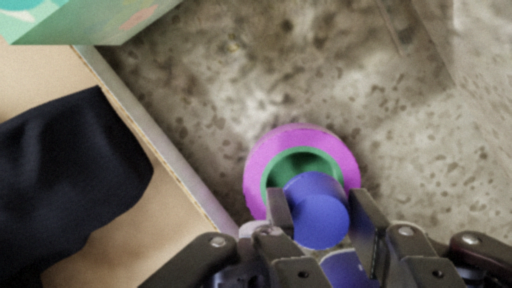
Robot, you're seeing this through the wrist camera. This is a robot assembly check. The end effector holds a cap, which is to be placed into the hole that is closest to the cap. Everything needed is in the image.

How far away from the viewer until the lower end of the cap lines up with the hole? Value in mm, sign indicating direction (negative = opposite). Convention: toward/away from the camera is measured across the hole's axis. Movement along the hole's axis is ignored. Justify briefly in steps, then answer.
Leading end at (312, 202), hole at (302, 186)
Gap along the axis ≈ 11.8 mm
Pushed straight in, it lands at (308, 193)
Its miss has a component of 8.3 px away from the viewer
Scale that way ≈ 1.87 px/mm
Offset = 8.3 / 1.87 = 4.4 mm
Answer: -4.4
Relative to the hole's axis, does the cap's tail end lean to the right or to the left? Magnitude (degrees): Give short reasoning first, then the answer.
Leading end at (312, 202)
20 mm back along its center line: (318, 221)
If it were straight, that would be at (319, 221)
The difference has a component of 0.1 px to the left
At about 2.38 px/mm, that's 0.1 / 2.38 = 0.0 mm
Its tail end leans asin(0.0 / 20) = 0° that way
Answer: 0°
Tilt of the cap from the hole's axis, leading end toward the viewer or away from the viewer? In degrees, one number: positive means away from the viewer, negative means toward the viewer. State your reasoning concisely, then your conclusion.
If it were straight, the cap would be seen about 25° from end-on
It's seen about 24° from end-on
Its tail end leans 25 - 24 = 1° toward the viewer, so its leading end points away from the viewer
Answer: 1
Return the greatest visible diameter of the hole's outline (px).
73 px
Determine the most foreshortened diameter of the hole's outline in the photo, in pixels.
68 px
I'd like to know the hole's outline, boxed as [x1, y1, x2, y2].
[265, 151, 338, 219]
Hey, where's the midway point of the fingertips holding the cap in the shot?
(314, 208)
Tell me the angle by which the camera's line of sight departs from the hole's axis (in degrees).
22°
